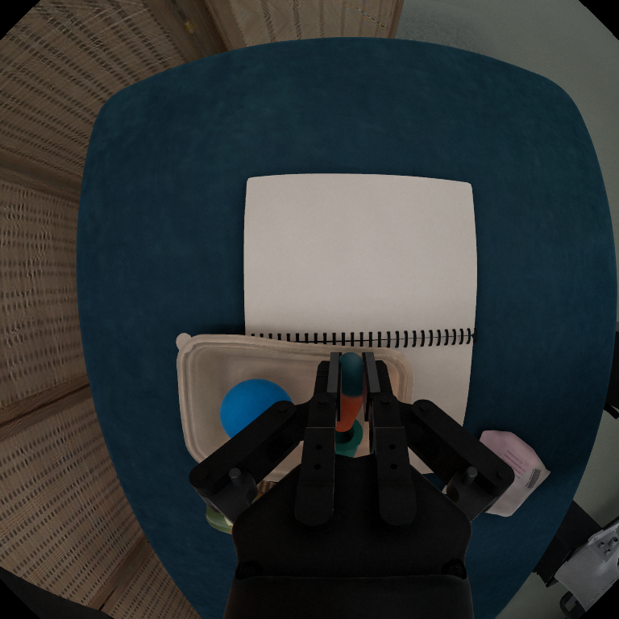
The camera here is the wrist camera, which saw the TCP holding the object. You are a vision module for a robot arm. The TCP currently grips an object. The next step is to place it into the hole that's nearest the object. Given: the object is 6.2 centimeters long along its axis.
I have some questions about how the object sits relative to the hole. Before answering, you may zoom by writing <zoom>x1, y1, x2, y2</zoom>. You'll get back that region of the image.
<zoom>290, 340, 410, 460</zoom>
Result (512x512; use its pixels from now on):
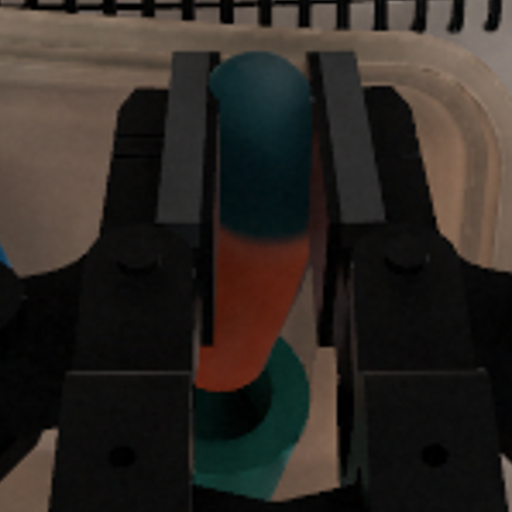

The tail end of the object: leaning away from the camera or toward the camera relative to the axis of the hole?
Away

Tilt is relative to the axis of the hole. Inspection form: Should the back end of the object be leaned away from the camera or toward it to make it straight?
The back end should be leaned 3.9° toward the camera.

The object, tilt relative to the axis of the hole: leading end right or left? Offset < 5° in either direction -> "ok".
ok

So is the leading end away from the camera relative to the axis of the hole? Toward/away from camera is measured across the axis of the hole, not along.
Yes

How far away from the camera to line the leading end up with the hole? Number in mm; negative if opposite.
-1.7
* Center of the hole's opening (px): (212, 387)
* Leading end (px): (211, 345)
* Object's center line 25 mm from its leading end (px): (241, 249)
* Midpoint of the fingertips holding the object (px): (264, 133)
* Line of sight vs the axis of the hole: 31.4°
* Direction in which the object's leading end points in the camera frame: [-0.10, 0.84, 0.53]
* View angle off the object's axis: 37.1°
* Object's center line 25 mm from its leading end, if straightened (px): (237, 257)
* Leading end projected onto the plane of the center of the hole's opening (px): (202, 376)
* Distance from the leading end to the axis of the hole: 2.7 mm
